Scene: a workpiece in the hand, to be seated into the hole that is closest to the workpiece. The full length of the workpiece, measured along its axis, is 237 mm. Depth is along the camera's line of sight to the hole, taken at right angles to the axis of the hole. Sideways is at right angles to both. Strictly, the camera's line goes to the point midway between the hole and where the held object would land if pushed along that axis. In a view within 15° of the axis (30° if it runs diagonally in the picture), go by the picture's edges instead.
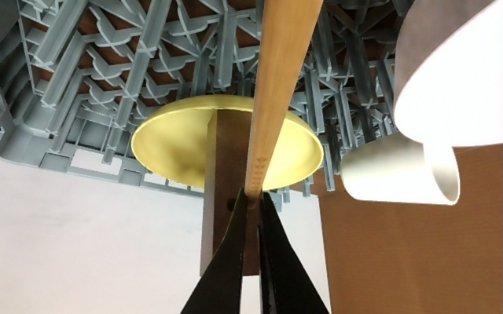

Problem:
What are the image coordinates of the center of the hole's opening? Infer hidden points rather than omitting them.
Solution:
(233,204)

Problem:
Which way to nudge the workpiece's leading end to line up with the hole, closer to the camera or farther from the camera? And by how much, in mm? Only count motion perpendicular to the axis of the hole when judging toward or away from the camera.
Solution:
closer, 1.4 mm

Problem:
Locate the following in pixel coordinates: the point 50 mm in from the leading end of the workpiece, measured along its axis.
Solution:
(255,175)

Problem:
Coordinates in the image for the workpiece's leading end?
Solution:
(249,204)

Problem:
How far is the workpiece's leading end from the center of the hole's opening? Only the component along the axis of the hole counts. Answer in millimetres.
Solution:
17.6 mm

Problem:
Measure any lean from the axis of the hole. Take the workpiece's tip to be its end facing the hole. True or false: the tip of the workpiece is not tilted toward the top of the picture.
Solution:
True

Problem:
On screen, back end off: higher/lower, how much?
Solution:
Higher, 11°

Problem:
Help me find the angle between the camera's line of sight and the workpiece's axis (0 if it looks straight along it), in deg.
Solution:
13°

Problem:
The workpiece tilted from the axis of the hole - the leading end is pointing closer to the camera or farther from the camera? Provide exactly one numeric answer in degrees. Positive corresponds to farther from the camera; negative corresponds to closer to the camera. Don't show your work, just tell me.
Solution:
18

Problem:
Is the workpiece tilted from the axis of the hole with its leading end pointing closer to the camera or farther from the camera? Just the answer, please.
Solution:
farther

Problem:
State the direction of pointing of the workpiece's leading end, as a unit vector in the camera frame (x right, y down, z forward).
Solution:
[-0.06, 0.42, 0.91]

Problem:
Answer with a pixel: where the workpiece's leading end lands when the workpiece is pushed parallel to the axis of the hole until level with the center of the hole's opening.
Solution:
(238,209)

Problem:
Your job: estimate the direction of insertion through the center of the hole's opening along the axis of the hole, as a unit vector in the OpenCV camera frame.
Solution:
[-0.40, 0.39, 0.83]

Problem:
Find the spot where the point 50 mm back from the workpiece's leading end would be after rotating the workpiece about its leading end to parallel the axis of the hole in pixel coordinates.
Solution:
(296,177)
